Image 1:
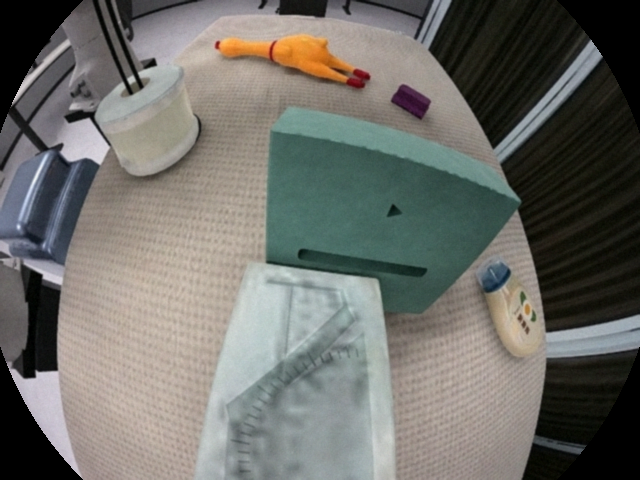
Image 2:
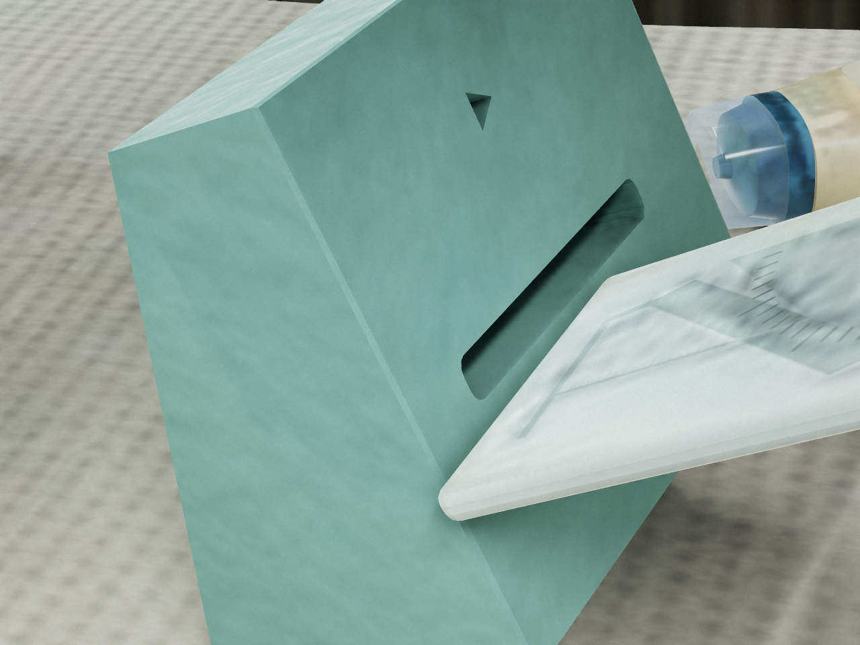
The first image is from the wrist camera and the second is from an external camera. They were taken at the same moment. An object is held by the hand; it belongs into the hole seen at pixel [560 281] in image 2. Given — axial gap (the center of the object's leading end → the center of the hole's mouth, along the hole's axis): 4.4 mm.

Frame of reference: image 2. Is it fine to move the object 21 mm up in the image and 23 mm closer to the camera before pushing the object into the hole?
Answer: Not yet. That move goes the wrong way. Tilt the object's back end 5° down in the image and 3° farther from the camera, pivoting on its leading end. Roll it 2° clockwise, as seen from its back end. Move the object 21 mm up in the image and 23 mm farther from the camera. Then slide it straight in.
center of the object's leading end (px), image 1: (314, 272)
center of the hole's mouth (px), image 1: (366, 264)
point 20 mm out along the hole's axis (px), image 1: (369, 293)
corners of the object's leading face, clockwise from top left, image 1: (249, 259), (378, 277), (375, 283), (250, 266)
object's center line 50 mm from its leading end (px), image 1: (306, 351)
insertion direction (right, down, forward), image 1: [0.06, -0.72, 0.69]
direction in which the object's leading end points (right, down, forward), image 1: [0.06, -0.64, 0.77]
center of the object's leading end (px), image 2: (531, 392)
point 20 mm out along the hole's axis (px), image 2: (640, 266)
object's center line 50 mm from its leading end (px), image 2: (739, 335)
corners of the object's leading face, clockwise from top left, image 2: (603, 277), (618, 301), (447, 526), (429, 498)
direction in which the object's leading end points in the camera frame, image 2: [-0.71, 0.23, 0.67]
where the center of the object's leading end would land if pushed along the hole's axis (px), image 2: (513, 395)
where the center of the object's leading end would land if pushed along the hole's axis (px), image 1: (314, 266)
